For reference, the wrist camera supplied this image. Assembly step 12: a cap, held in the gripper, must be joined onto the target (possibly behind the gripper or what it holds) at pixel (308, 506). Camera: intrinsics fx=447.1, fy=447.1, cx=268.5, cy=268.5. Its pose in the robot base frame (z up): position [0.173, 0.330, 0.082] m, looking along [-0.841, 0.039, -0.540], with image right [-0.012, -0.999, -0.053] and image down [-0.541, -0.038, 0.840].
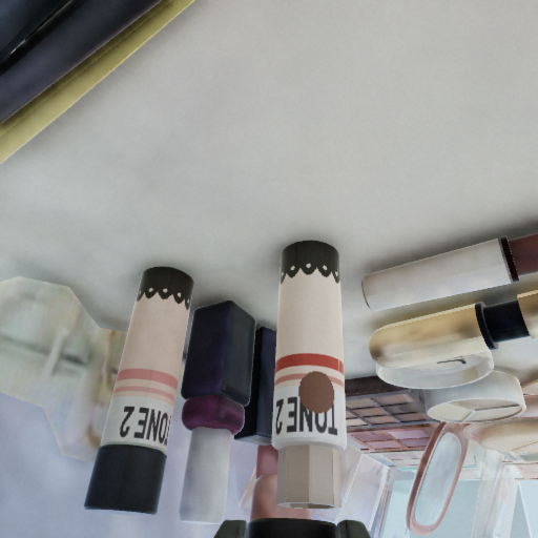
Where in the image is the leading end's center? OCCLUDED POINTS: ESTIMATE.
[292, 522]
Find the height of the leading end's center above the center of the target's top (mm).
4.0
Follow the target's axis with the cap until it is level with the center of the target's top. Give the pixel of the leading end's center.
[293, 502]
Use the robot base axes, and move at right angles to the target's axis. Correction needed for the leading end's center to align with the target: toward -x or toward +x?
-x
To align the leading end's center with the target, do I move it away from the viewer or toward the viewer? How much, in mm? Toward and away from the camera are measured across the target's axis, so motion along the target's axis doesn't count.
Can't tell exactly from this view: probably between 4.0 mm away and 15.0 mm away. A closer look or another angle would help.
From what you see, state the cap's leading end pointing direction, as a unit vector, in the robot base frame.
[-0.03, 0.01, -1.00]
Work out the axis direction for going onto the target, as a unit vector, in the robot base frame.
[0.00, 0.00, -1.00]
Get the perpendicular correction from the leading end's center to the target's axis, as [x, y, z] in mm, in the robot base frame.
[-7.2, -3.9, 0.0]
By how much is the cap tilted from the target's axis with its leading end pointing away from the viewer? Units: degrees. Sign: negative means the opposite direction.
2
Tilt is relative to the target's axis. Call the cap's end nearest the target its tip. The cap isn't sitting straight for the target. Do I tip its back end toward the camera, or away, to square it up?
Away
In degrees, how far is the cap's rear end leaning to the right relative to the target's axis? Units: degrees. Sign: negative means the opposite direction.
1
